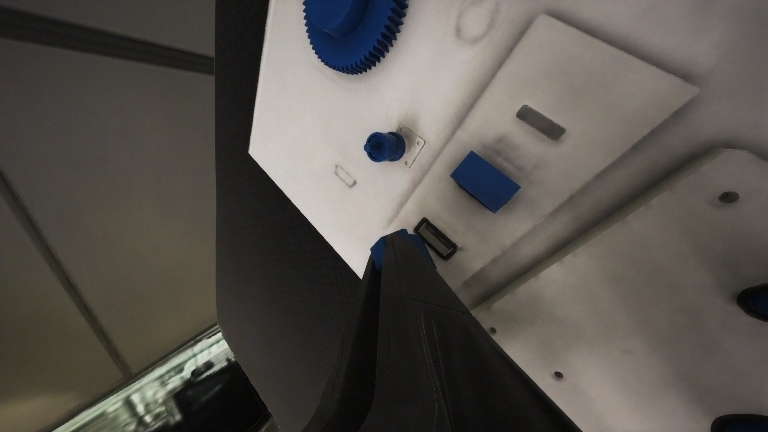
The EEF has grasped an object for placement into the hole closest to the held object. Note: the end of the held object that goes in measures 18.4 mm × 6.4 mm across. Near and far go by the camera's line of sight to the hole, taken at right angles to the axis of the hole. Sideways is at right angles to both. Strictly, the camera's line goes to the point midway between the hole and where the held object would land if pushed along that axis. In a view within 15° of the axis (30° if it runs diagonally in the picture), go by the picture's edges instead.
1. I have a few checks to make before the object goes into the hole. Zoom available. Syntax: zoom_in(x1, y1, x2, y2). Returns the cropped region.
zoom_in(350, 210, 480, 340)
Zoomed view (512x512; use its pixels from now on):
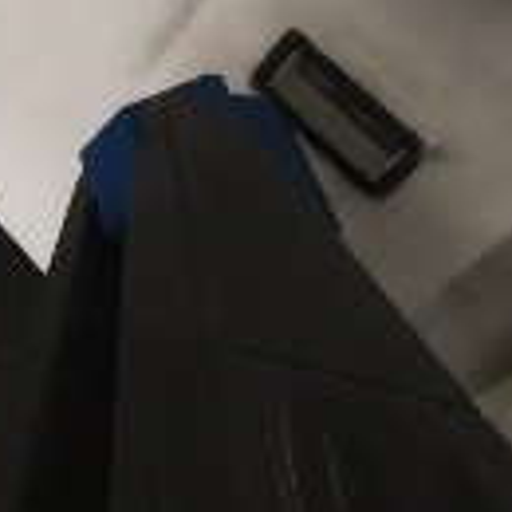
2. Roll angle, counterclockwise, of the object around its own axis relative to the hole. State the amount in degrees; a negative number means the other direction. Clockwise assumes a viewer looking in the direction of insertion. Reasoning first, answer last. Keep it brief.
Across its leading end, its midline runs from (260,112) to (324,246)
Matched to the hole, that would run from (256,116) to (329,241)
So it's rolled about 6° clockwise
=> -6
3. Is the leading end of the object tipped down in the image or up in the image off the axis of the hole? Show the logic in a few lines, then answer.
Leading end at (291,175)
20 mm back along its center line: (163,172)
If it were straight, that would be at (208,254)
The difference has a component of 91.3 px up in the image
At about 9.87 px/mm, that's 91.3 / 9.87 = 9.3 mm
Its back end leans asin(9.3 / 20) = 28° that way, so its leading end points down in the image
=> Down
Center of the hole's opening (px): (333,116)
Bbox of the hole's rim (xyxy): [264, 47, 407, 185]
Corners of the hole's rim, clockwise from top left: (294,47), (407,150), (371,185), (264,84)
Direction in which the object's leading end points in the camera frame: [0.78, 0.12, 0.61]
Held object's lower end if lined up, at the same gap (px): (283,161)
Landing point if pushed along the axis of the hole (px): (339,129)
